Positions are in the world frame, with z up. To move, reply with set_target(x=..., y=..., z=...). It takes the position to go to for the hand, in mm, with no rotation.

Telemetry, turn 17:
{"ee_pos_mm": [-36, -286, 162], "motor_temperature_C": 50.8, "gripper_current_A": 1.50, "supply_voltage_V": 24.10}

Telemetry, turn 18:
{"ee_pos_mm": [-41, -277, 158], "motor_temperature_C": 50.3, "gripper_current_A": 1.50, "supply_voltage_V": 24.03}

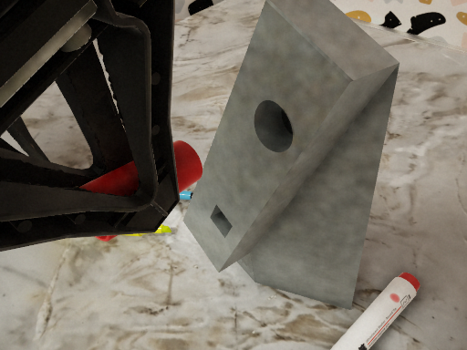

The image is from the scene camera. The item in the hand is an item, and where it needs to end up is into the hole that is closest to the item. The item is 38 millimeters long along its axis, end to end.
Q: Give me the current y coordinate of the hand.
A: -277 mm
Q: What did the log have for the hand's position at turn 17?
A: [-36, -286, 162]
